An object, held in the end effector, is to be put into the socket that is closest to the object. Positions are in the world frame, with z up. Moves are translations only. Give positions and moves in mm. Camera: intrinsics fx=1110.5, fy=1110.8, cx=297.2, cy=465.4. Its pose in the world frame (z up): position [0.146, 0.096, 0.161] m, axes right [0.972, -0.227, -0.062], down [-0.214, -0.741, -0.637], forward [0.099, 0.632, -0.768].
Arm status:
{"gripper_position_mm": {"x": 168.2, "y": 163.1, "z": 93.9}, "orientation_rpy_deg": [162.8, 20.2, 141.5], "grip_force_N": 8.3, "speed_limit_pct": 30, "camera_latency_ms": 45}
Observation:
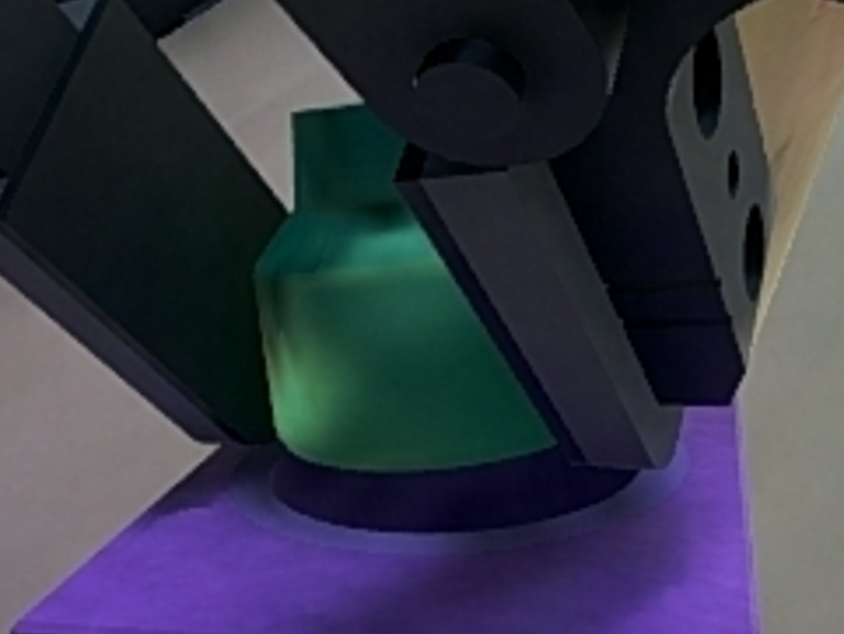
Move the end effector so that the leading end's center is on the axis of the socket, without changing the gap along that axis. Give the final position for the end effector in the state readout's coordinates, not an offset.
{"x": 168.3, "y": 163.4, "z": 93.7}

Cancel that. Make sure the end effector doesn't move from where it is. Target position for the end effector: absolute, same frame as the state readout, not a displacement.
{"x": 168.2, "y": 163.1, "z": 93.9}
